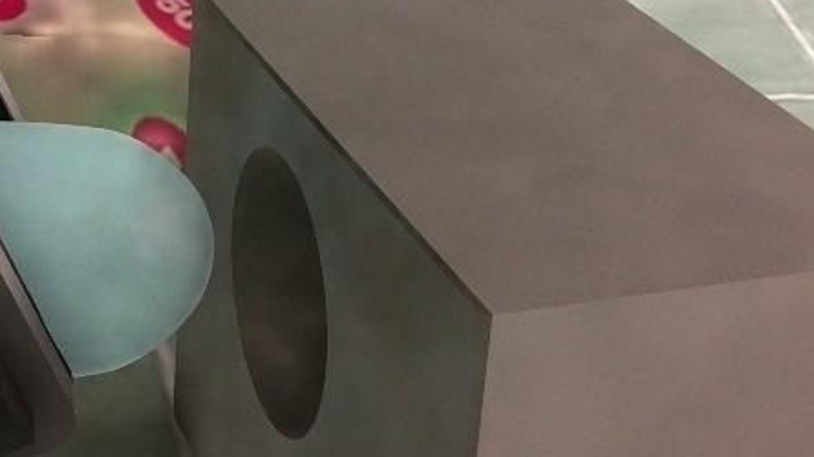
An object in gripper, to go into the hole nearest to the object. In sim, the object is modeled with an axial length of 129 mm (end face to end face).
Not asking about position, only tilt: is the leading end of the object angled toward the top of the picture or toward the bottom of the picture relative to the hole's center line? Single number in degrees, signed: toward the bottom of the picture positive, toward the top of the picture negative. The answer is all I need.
+5.1

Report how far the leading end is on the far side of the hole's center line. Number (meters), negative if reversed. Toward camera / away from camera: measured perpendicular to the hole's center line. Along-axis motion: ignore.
+0.004

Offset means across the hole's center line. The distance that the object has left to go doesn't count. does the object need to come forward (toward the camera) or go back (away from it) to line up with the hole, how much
forward, 4 mm

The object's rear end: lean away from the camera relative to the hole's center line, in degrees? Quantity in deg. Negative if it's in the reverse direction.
+6.8

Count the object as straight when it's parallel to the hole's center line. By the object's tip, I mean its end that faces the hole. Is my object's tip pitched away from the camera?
No.
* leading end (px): (212, 246)
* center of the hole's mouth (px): (275, 292)
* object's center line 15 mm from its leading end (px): (86, 249)
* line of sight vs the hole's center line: 72.4°
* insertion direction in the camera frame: [0.87, -0.06, 0.49]
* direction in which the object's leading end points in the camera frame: [0.93, 0.02, 0.38]
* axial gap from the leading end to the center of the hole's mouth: 0.006 m
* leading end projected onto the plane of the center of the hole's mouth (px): (262, 241)
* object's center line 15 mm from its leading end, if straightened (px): (89, 260)
